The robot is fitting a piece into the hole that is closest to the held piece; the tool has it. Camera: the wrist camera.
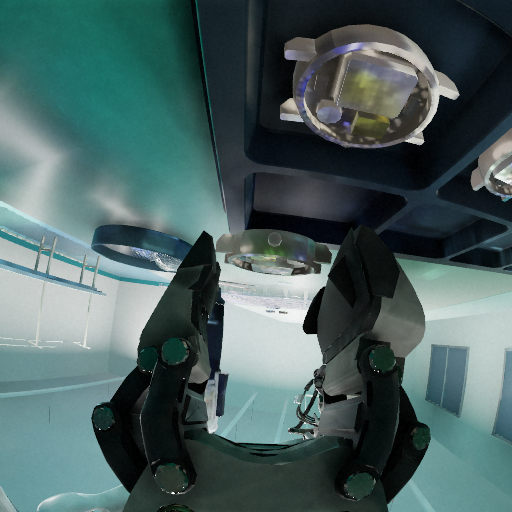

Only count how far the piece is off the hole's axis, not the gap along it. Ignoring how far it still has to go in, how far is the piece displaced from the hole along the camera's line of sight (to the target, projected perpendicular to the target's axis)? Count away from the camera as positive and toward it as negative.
-7.1 mm
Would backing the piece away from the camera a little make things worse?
No
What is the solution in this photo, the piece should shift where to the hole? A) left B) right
B
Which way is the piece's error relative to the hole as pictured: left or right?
Left
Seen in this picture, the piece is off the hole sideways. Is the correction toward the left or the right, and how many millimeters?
Toward the right, 16.2 mm
